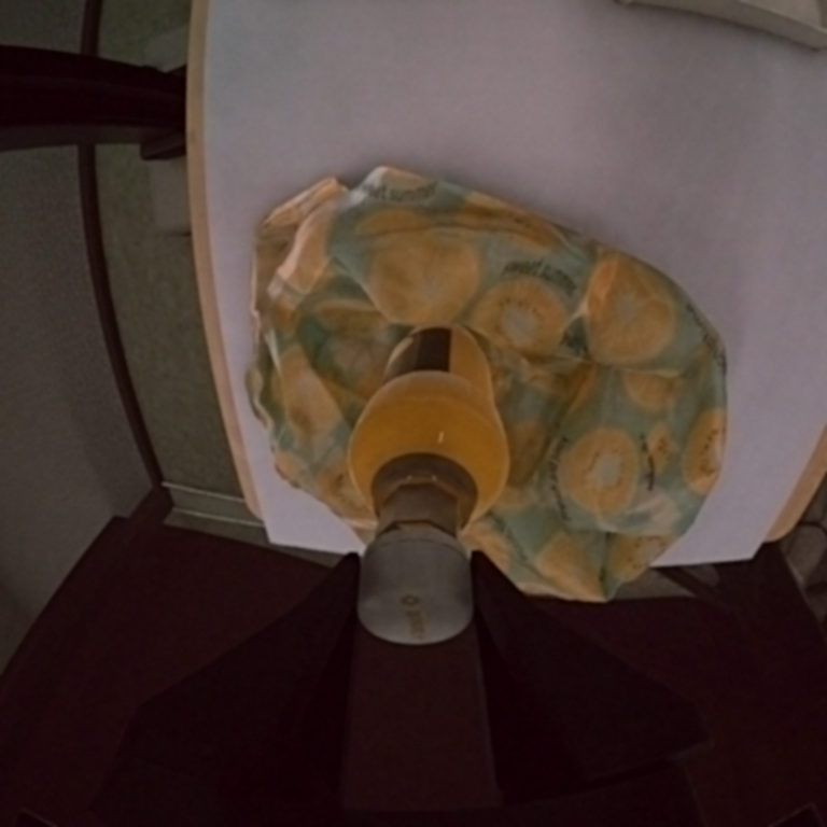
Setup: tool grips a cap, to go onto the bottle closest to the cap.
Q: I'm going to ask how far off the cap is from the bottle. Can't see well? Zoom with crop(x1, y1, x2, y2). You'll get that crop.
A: crop(310, 480, 500, 670)
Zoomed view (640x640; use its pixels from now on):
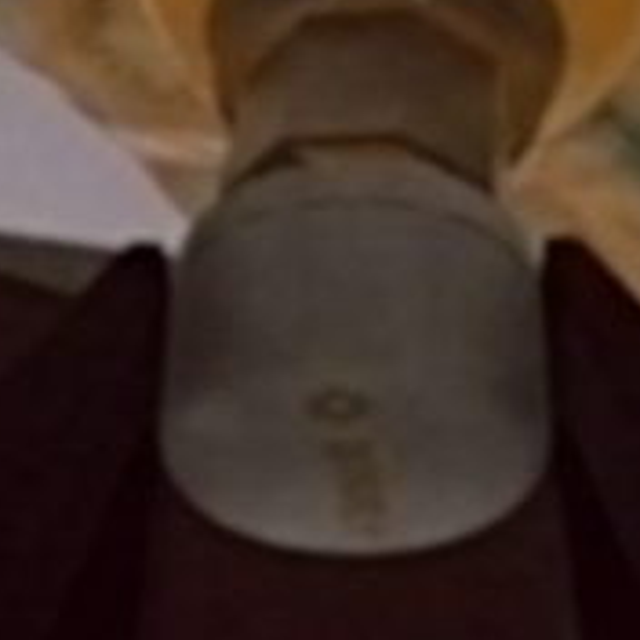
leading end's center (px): (356, 281)
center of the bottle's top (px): (362, 231)
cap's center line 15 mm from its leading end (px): (355, 427)
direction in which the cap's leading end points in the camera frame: [0.01, -0.52, 0.86]
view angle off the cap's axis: 52°
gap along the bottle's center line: 4.4 mm
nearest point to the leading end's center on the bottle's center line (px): (357, 269)
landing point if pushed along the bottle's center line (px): (361, 243)
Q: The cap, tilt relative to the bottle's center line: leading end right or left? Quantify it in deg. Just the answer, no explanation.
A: left, 5°
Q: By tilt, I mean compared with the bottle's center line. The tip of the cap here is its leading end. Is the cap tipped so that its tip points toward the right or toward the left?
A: Its tip points toward the left.
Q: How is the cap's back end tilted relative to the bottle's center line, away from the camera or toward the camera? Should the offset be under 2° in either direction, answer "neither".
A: neither
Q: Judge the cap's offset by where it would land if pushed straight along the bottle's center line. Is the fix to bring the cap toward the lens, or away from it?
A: Toward the lens, 1.7 mm.
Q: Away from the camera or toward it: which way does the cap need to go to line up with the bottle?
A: toward
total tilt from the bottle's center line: 5°
